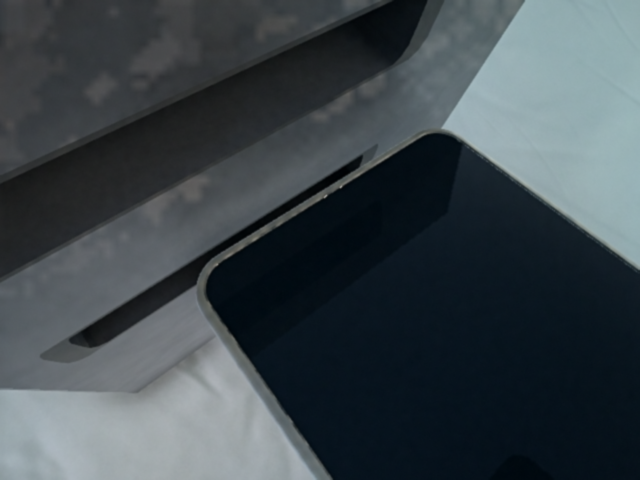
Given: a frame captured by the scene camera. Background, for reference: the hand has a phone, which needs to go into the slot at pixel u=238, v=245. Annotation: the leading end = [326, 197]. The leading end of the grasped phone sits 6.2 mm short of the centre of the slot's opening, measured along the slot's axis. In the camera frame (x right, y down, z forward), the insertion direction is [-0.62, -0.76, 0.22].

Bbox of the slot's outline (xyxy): [68, 157, 360, 346]
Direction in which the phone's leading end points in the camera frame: [-0.63, -0.67, 0.40]
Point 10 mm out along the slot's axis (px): [261, 274]
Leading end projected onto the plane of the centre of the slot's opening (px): [311, 179]
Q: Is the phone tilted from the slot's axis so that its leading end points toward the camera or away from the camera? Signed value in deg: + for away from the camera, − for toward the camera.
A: 11
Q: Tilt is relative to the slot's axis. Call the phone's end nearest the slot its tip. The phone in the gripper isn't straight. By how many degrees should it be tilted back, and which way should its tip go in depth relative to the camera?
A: 11°, tip toward the camera
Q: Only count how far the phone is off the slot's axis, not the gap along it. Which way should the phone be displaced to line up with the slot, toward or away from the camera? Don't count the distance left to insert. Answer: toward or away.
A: away
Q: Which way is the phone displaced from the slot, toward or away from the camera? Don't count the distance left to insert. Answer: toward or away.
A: toward
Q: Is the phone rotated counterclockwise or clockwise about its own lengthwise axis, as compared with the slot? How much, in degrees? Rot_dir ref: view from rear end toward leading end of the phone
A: Clockwise, 1°
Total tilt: 11°
